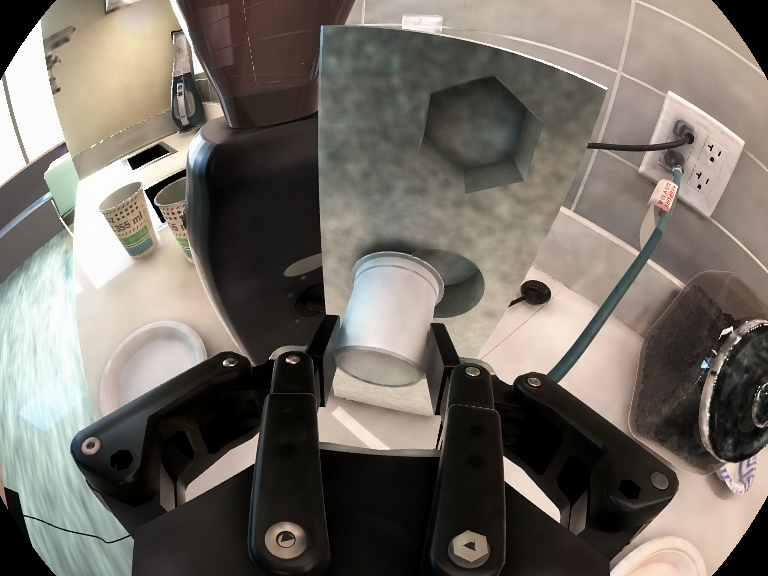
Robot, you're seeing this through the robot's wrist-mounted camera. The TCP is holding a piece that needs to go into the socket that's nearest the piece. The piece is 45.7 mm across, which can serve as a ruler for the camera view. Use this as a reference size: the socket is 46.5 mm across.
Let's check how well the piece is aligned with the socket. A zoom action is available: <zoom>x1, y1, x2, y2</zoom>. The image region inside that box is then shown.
<zoom>260, 130, 570, 440</zoom>
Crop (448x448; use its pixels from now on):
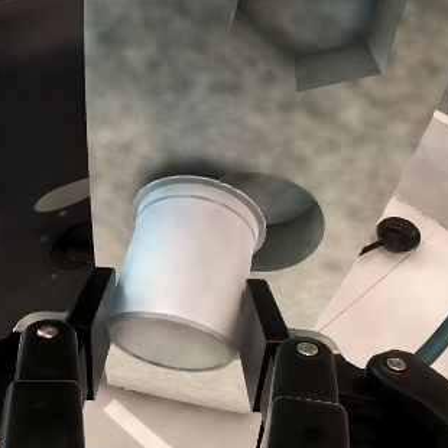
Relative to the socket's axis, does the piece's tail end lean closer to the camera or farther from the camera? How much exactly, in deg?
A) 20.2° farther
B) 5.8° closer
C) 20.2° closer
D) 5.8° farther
D
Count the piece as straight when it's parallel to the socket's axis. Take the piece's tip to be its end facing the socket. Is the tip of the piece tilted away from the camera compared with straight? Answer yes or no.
no
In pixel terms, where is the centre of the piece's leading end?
(198, 222)
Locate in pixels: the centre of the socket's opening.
(255, 227)
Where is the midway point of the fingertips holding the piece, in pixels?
(177, 299)
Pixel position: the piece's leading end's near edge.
(202, 174)
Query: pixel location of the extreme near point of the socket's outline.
(268, 173)
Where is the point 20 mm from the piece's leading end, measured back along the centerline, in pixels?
(186, 271)
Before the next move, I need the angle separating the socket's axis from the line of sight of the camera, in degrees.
44.7
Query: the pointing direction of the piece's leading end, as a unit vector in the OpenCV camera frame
[0.20, -0.77, 0.61]
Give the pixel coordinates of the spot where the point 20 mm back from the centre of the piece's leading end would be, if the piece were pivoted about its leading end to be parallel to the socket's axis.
(187, 268)
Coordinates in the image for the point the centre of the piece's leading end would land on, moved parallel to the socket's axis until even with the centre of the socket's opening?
(199, 219)
